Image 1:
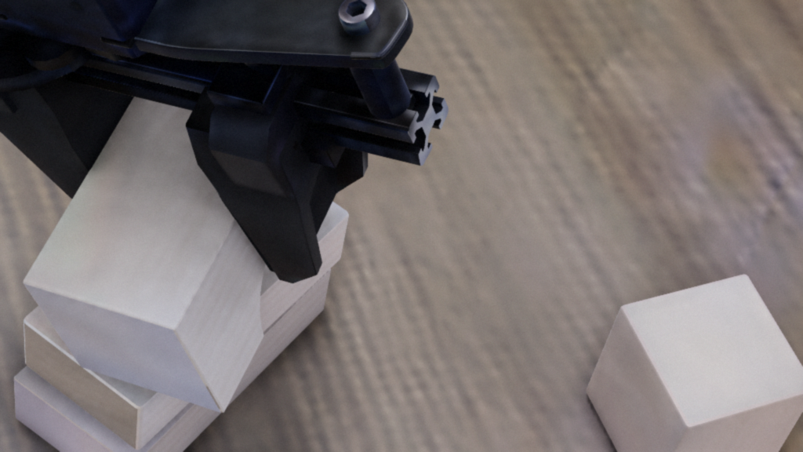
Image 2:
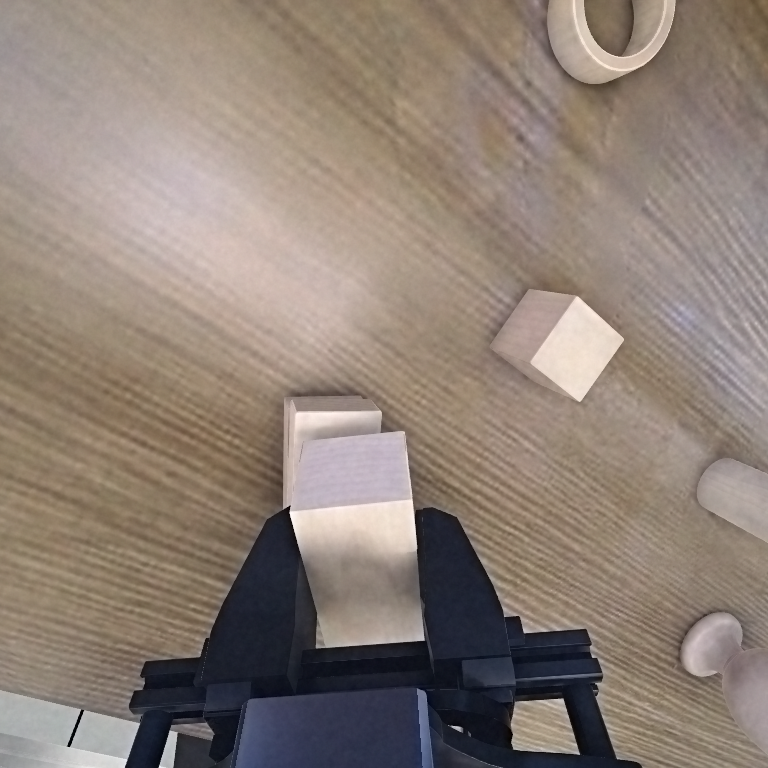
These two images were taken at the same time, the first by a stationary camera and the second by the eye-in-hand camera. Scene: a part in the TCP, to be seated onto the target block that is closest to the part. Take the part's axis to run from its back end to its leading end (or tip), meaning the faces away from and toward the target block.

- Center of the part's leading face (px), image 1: (229, 246)
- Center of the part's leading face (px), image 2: (366, 513)
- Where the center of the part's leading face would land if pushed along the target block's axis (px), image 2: (357, 496)
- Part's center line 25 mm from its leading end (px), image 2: (366, 579)
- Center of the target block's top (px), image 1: (192, 262)

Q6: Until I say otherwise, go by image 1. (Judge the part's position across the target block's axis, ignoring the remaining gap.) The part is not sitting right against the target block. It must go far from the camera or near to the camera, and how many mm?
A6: Far from the camera, by 4.5 mm.

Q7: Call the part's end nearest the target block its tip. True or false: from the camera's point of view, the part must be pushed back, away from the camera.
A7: True
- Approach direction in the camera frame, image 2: [-0.28, -0.26, 0.93]

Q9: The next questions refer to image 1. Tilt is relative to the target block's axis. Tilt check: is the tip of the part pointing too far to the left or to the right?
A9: right

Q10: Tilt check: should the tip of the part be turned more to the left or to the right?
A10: left
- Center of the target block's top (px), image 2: (334, 497)
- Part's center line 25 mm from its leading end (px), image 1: (189, 167)

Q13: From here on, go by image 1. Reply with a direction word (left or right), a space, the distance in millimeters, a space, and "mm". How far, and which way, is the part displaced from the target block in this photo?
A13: right 6.4 mm

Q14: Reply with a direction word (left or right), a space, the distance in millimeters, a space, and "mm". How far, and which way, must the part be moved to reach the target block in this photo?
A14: left 6.4 mm
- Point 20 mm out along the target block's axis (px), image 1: (198, 195)

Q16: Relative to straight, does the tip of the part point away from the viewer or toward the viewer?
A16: away

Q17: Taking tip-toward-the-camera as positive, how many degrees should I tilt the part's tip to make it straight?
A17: 5 degrees
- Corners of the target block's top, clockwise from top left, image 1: (18, 317), (238, 132), (353, 212), (140, 410)
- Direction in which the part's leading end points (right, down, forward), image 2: [-0.03, -0.50, 0.87]

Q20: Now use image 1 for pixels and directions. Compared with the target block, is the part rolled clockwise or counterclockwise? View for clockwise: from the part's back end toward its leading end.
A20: Counterclockwise
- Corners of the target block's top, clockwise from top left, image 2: (294, 411), (383, 410), (370, 572), (287, 581)
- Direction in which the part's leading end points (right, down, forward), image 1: [0.19, 0.54, 0.82]
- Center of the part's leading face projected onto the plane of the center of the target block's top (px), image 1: (225, 285)
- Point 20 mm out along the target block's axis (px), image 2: (347, 529)

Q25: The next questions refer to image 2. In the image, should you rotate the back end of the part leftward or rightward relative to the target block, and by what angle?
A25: Rightward, 18°

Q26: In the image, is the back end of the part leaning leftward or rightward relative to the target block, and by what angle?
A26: Leftward, 18°
